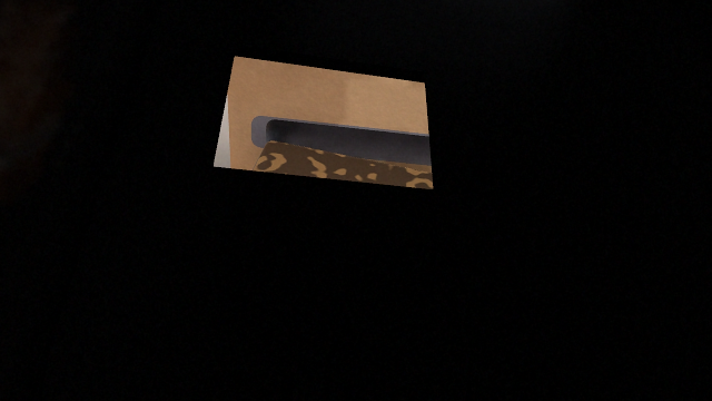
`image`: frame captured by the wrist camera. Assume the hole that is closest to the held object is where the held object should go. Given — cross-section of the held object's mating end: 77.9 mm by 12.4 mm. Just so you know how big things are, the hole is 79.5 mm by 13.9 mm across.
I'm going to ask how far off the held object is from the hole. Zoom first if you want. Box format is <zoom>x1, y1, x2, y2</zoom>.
<zoom>240, 0, 580, 340</zoom>
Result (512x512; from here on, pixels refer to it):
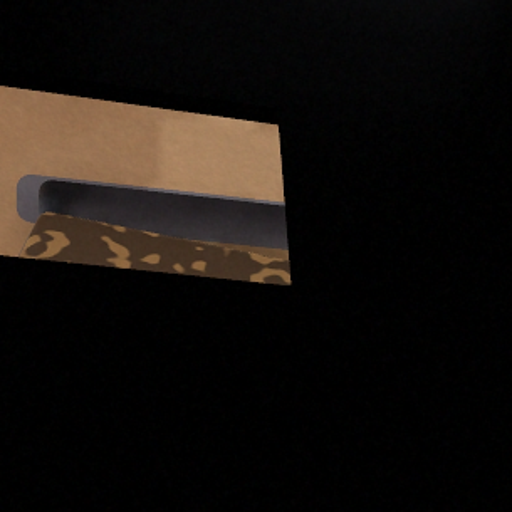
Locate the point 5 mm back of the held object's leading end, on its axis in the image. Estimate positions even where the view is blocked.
(178, 262)
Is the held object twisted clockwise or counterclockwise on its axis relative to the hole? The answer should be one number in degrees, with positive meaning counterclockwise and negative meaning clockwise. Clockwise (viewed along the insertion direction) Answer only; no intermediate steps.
0
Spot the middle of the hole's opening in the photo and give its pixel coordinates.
(180, 215)
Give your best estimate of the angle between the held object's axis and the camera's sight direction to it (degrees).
37 degrees
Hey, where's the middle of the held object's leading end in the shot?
(181, 251)
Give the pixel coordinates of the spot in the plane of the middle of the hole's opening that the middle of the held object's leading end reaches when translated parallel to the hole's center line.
(179, 220)
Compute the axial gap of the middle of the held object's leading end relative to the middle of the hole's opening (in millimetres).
14.6 mm
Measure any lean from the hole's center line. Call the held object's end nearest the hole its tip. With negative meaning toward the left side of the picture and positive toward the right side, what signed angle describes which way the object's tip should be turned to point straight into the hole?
-9°
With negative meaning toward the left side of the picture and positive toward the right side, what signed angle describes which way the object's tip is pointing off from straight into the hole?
+9°
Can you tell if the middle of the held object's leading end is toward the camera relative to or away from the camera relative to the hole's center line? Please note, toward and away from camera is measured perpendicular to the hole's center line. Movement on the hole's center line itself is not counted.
Away
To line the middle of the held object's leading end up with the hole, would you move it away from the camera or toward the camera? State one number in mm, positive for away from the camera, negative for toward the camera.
-2.0
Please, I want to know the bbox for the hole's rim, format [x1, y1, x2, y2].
[38, 178, 322, 249]
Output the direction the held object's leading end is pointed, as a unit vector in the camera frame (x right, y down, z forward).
[0.15, -0.65, 0.75]
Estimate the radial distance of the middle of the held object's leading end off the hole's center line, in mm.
2.0 mm
